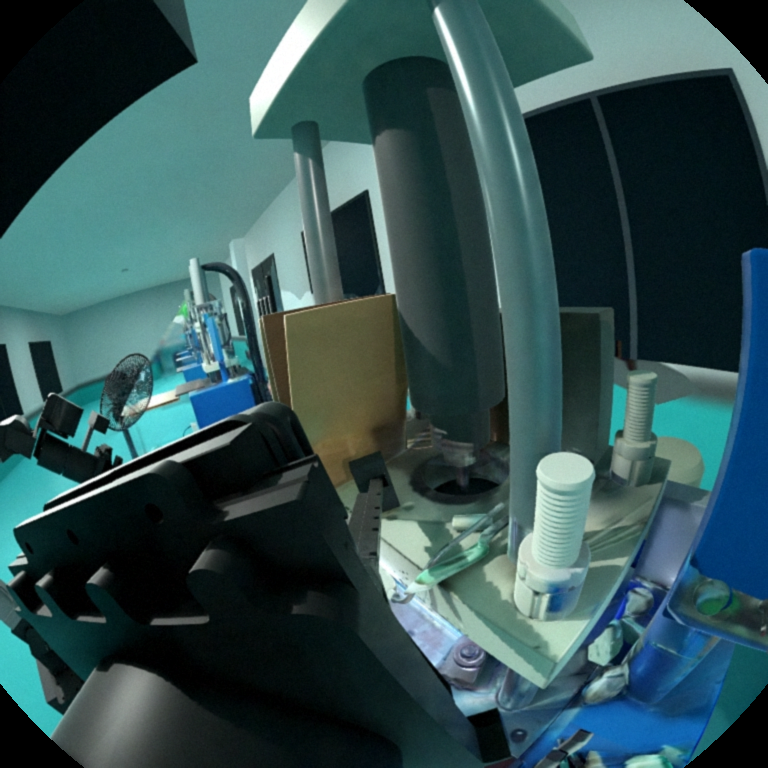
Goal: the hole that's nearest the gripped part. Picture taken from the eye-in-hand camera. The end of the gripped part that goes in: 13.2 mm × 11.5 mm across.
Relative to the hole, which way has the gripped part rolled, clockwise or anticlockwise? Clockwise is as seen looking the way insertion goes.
clockwise

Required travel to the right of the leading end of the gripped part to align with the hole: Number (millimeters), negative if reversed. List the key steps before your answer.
Leading end at [376, 484], hole at [380, 482]
Gap along the axis ≈ 9.1 mm
Pushed straight in, it lands at [375, 480]
Its miss has a component of 3.9 px to the left
Scale that way ≈ 0.96 px/mm
Offset = 3.9 / 0.96 = 4.1 mm
Answer: 4.1

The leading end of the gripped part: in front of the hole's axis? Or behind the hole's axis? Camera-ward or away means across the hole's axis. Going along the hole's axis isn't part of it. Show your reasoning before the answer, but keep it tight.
Leading end at [376, 484], hole at [380, 482]
Gap along the axis ≈ 9.1 mm
Pushed straight in, it lands at [375, 480]
Its miss has a component of 3.3 px toward the viewer
Scale that way ≈ 0.8 px/mm
Offset = 3.3 / 0.8 = 4.1 mm
Answer: in front

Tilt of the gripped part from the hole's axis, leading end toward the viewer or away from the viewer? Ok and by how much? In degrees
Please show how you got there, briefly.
Leading end at [376, 484]
50 mm back along its center line: [375, 500]
If it were straight, that would be at [386, 512]
The difference has a component of 14.0 px toward the viewer
At about 0.9 px/mm, that's 14.0 / 0.9 = 15.6 mm
Its back end leans asin(15.6 / 50) = 18° that way, so its leading end points away from the viewer
Answer: 18° away
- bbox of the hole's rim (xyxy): [371, 473, 388, 490]
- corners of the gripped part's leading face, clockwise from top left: [370, 478], [382, 478], [383, 490], [371, 491]
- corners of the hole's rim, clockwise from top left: [371, 478], [384, 473], [388, 485], [375, 490]
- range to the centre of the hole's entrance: 35.5 cm
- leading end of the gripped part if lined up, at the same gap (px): [381, 486]
